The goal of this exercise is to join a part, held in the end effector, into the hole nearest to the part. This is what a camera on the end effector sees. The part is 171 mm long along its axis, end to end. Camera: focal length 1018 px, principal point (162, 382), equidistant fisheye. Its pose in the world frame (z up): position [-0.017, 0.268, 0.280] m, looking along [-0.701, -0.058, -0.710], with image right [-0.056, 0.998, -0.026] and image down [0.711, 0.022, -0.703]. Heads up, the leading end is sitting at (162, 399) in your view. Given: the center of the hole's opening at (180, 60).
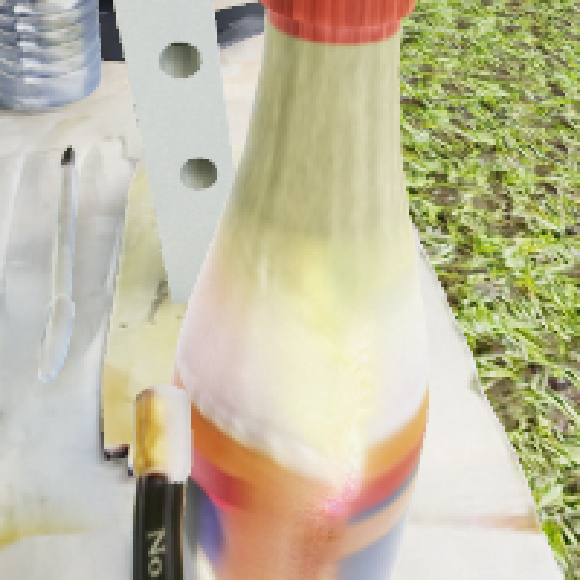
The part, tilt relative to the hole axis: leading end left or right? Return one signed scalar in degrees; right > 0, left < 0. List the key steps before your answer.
Leading end at (162, 399)
30 mm back along its center line: (167, 519)
If it were straight, that would be at (164, 513)
The difference has a component of 2.5 px right
At about 5.23 px/mm, that's 2.5 / 5.23 = 0.5 mm
Its back end leans asin(0.5 / 30) = 1° that way, so its leading end points left
Answer: -1

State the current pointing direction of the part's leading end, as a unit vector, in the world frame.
[-0.99, -0.09, 0.07]

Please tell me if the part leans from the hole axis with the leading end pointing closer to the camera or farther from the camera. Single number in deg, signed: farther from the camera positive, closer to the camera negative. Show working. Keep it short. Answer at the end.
If it were straight, the part would be seen about 46° from end-on
It's seen about 50° from end-on
Its back end leans 50 - 46 = 4° farther from the camera, so its leading end points closer to the camera
Answer: -4

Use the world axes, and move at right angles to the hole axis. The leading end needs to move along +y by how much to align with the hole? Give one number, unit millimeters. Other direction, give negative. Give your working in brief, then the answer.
Move right ≈ 8.2 mm, along [-0.07, 1.00, 0.01]
Move farther from the camera ≈ 0.4 mm, along [0.00, 0.01, -1.00]
y: 8.2 × 1.0 + 0.4 × 0.01 = 8.2 mm
Answer: 8.2

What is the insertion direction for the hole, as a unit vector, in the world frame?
[-1.00, -0.07, 0.00]

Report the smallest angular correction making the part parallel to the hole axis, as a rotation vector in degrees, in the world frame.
[0, -4, -1]
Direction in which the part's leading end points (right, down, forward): [-0.03, -0.75, 0.66]
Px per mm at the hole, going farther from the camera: 2.7
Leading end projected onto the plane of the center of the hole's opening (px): (155, 60)
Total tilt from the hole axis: 4°
